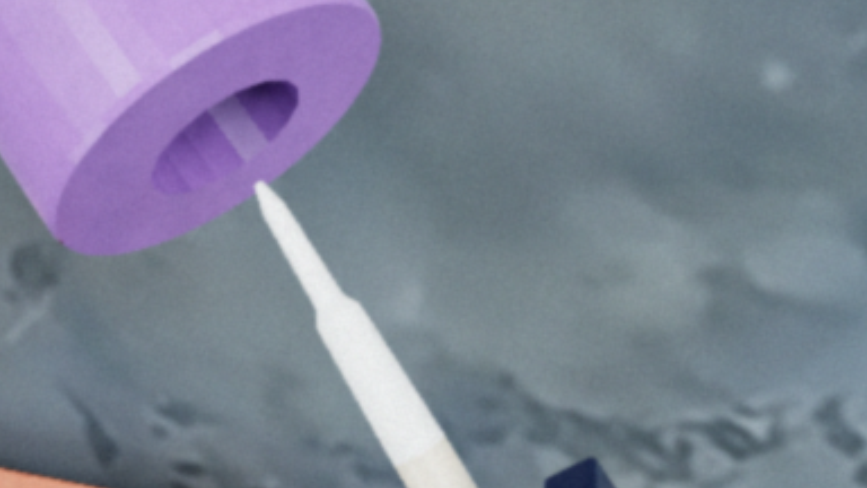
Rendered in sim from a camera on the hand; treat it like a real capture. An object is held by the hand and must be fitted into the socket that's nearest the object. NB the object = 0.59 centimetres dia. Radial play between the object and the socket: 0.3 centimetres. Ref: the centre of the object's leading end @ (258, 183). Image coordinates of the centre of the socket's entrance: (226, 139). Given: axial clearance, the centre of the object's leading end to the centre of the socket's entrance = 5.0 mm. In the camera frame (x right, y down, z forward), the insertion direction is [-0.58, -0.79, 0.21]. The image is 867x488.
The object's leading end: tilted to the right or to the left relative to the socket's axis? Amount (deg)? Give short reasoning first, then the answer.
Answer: Leading end at (258, 183)
20 mm back along its center line: (418, 449)
If it were straight, that would be at (441, 438)
The difference has a component of 25.7 px to the left
At about 16.07 px/mm, that's 25.7 / 16.07 = 1.6 mm
Its rear end leans asin(1.6 / 20) = 5° that way, so its leading end points to the right
=> 5° right

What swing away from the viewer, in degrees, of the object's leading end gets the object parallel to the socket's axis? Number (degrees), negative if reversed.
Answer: 11

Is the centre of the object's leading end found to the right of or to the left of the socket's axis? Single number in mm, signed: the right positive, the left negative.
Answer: 0.0

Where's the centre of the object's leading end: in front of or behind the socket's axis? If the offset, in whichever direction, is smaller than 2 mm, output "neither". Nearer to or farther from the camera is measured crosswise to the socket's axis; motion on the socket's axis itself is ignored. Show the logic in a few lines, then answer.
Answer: Leading end at (258, 183), socket at (226, 139)
Gap along the axis ≈ 5.0 mm
Pushed straight in, it lands at (216, 124)
Its miss has a component of 18.1 px toward the viewer
Scale that way ≈ 5.75 px/mm
Offset = 18.1 / 5.75 = 3.1 mm
=> in front
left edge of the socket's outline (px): (154, 190)
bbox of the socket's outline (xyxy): [150, 80, 298, 194]
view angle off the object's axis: 82°
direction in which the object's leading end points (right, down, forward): [-0.52, -0.86, 0.03]
